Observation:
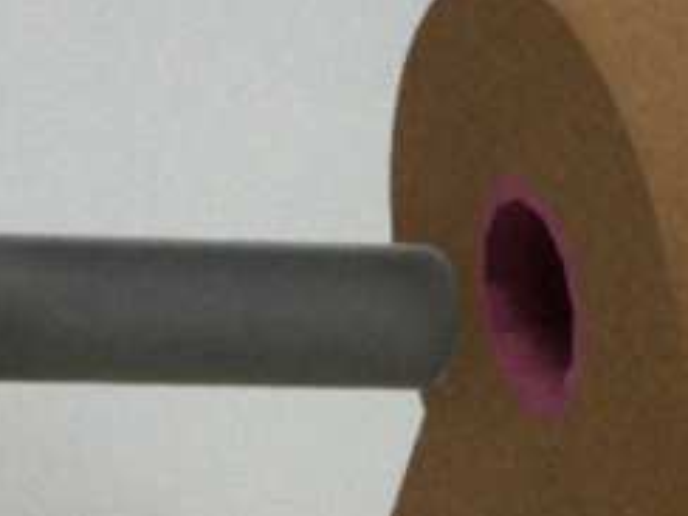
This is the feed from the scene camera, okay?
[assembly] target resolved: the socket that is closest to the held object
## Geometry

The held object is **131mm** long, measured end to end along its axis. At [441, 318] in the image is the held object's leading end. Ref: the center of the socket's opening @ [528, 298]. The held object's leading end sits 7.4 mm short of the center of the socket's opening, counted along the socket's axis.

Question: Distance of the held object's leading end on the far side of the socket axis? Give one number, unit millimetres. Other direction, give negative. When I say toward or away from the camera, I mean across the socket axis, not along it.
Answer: -0.1
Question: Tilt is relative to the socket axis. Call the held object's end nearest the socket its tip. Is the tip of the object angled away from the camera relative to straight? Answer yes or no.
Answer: no
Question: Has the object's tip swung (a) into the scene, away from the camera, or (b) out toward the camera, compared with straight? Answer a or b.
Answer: b
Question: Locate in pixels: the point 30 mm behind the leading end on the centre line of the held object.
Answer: [62, 309]
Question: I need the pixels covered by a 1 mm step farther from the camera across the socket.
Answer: 5.4
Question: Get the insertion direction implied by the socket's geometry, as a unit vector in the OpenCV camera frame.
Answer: [0.91, -0.18, 0.37]
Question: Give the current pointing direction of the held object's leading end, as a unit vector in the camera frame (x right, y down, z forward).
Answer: [0.94, 0.01, 0.33]
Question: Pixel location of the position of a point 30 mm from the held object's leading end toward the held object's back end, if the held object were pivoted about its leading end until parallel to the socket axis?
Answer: [73, 386]
